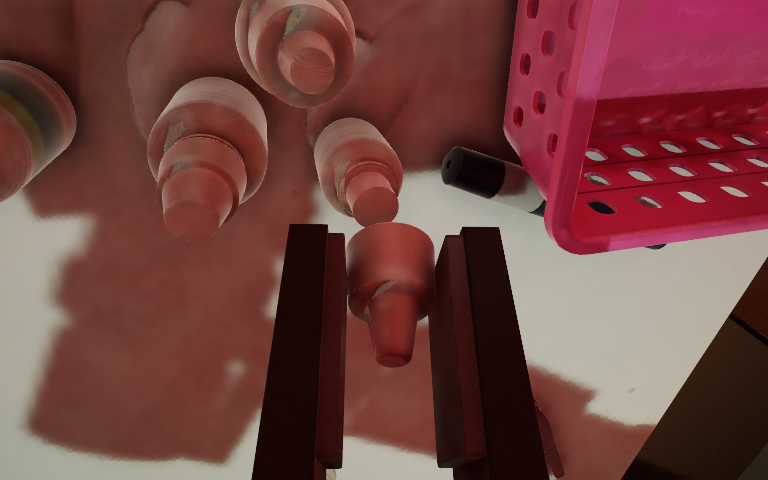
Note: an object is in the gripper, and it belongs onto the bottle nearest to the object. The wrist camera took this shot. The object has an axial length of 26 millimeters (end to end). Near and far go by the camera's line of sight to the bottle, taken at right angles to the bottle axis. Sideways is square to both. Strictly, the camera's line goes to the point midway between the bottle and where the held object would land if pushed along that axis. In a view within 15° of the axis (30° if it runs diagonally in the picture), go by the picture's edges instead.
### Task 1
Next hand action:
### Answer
Tilt the object's back end 17° to the right and 14° toward the viewer, pivoting on its leading end. Move the object 1.2 mm to the right and 4.9 mm away from the viewer. Then slide it straight on.
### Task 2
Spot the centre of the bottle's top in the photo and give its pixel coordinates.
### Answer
(376, 208)
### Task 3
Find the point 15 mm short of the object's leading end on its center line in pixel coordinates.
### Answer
(391, 310)
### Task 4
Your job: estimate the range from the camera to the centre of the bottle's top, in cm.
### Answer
12.7 cm
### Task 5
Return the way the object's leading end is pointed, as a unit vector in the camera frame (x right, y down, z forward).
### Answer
[-0.02, -0.76, 0.65]
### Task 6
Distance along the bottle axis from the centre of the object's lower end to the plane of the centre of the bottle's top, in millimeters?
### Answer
28.5 mm
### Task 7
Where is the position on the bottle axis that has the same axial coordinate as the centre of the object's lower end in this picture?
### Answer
(402, 264)
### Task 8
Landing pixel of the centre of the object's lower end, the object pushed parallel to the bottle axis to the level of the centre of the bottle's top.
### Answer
(365, 195)
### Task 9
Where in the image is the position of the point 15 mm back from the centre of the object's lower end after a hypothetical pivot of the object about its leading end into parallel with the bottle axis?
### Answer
(408, 291)
